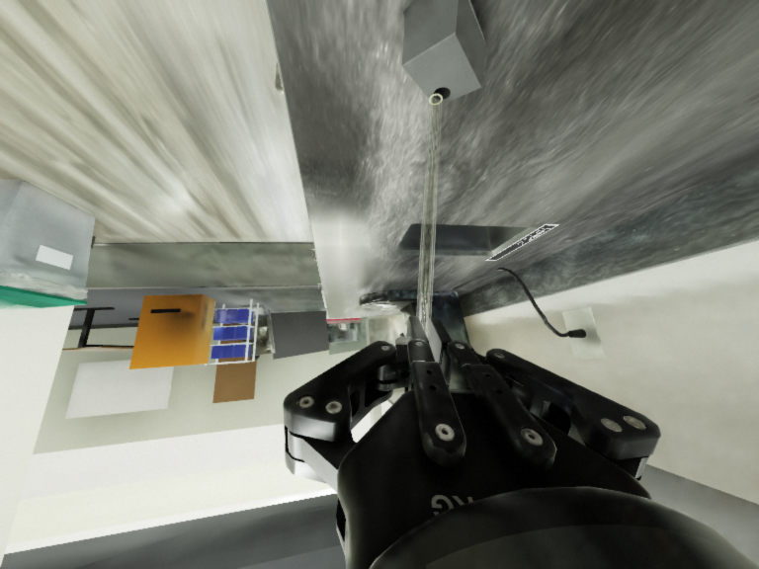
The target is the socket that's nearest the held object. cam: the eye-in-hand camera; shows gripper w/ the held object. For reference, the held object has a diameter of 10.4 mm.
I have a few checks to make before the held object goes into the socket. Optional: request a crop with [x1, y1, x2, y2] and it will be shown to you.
[390, 60, 490, 160]
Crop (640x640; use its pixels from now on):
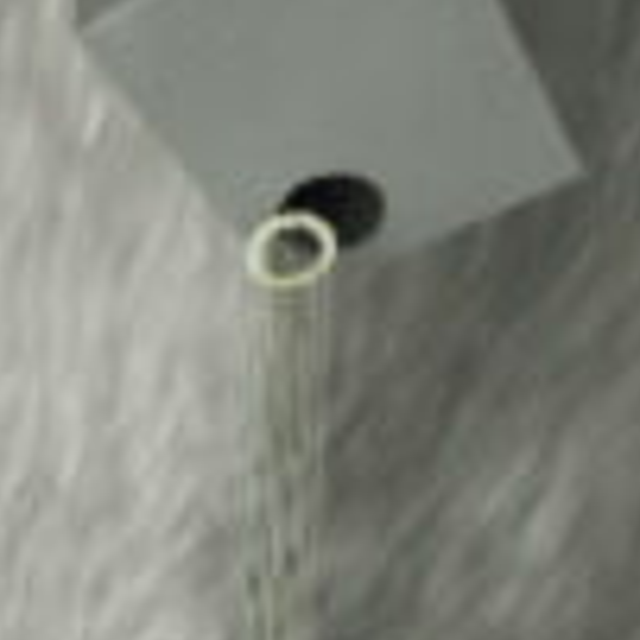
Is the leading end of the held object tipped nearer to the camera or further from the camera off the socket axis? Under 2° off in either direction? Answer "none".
further
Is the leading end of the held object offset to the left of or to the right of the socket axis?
left
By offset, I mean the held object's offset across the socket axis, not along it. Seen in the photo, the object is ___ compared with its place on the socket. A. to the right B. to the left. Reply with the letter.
B
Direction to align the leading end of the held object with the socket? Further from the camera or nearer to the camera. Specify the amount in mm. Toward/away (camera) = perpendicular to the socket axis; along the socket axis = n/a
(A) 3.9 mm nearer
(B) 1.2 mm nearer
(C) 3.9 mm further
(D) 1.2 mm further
A
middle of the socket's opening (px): (330, 214)
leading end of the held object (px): (290, 249)
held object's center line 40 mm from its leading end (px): (272, 581)
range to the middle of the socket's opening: 22.5 cm
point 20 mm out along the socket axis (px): (316, 398)
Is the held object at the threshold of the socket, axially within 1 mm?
yes
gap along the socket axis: 0.8 mm
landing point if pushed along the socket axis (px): (290, 242)
